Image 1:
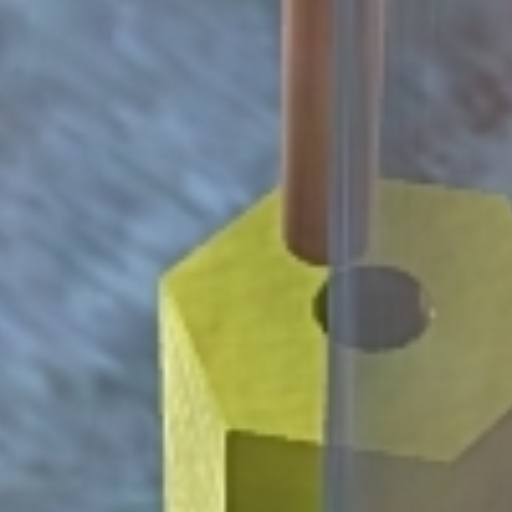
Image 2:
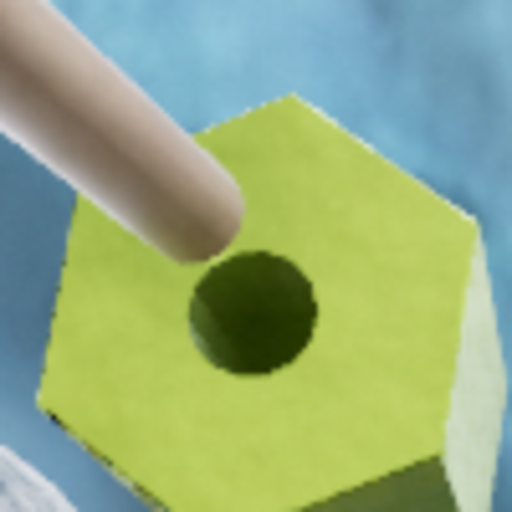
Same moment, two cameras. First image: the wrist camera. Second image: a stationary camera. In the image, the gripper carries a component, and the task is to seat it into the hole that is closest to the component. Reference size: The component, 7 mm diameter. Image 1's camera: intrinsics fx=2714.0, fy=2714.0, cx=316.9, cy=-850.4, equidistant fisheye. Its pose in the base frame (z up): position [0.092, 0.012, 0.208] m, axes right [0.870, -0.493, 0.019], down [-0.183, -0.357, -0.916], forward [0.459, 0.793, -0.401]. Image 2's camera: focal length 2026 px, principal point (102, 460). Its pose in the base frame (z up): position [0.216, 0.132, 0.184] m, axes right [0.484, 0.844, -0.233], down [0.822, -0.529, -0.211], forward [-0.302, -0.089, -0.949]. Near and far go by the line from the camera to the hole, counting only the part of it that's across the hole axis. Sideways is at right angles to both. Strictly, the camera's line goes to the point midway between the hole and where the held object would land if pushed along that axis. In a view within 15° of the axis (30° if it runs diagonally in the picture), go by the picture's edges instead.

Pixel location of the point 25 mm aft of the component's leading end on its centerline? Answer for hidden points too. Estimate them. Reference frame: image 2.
(37, 78)
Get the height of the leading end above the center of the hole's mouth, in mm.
10 mm
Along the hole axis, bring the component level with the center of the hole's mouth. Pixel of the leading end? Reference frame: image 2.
(225, 264)
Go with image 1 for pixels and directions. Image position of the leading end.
(327, 234)
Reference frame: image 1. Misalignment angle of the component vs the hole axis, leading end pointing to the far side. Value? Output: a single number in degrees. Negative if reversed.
10
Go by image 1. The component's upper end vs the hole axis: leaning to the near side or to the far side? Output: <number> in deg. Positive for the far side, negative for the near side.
-10
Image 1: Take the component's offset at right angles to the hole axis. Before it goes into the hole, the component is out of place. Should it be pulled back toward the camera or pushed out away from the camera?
Pushed out
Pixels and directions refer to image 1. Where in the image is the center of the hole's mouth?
(373, 307)
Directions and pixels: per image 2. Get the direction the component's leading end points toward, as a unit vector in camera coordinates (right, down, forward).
[0.40, 0.20, 0.89]
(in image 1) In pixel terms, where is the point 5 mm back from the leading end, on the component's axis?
(328, 197)
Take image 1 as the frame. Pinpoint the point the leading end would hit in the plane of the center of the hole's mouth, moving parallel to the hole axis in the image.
(324, 324)
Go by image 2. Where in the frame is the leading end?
(198, 217)
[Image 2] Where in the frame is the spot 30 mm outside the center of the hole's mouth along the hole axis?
(166, 165)
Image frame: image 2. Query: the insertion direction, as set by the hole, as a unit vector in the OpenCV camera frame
[0.23, 0.21, 0.95]
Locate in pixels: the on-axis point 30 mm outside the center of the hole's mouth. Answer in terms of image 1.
(386, 28)
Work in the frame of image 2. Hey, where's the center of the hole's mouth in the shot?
(252, 313)
